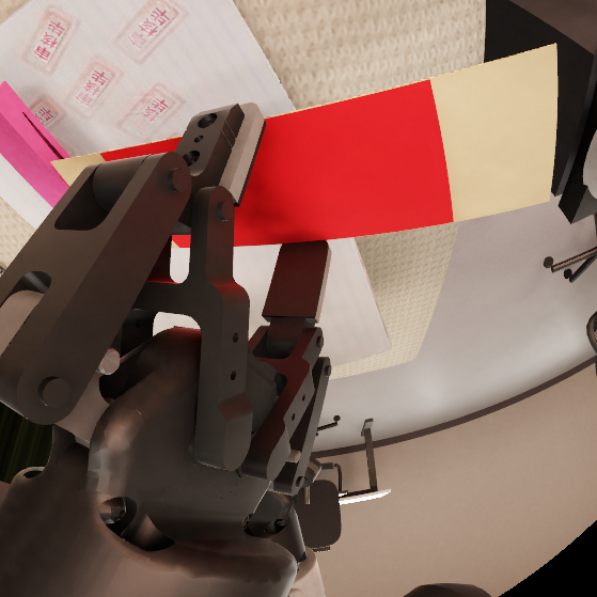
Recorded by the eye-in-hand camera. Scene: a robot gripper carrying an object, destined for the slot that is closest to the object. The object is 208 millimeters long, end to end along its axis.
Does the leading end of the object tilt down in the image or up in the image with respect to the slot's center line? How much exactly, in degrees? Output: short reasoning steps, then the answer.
Leading end at [91, 209]
50 mm back along its center line: [165, 204]
If it were straight, that would be at [158, 204]
The difference has a component of 1.2 px down in the image
At about 2.24 px/mm, that's 1.2 / 2.24 = 0.5 mm
Its rear end leans asin(0.5 / 50) = 1° that way, so its leading end points up in the image
Answer: Up, 1°

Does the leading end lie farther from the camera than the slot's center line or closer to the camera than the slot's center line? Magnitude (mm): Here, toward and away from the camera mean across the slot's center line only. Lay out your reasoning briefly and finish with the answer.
Leading end at [91, 209], slot at [65, 162]
Gap along the axis ≈ 8.5 mm
Pushed straight in, it lands at [82, 209]
Its miss has a component of 10.0 px farther from the camera
Scale that way ≈ 1.54 px/mm
Offset = 10.0 / 1.54 = 6.5 mm
Answer: Farther, 6.5 mm

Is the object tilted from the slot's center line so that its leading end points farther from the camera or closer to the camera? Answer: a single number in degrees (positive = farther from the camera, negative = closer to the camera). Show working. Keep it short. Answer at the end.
If it were straight, the object would be seen about 36° from end-on
It's seen about 42° from end-on
Its rear end leans 42 - 36 = 6° farther from the camera, so its leading end points closer to the camera
Answer: -6

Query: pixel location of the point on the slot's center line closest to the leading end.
[73, 160]
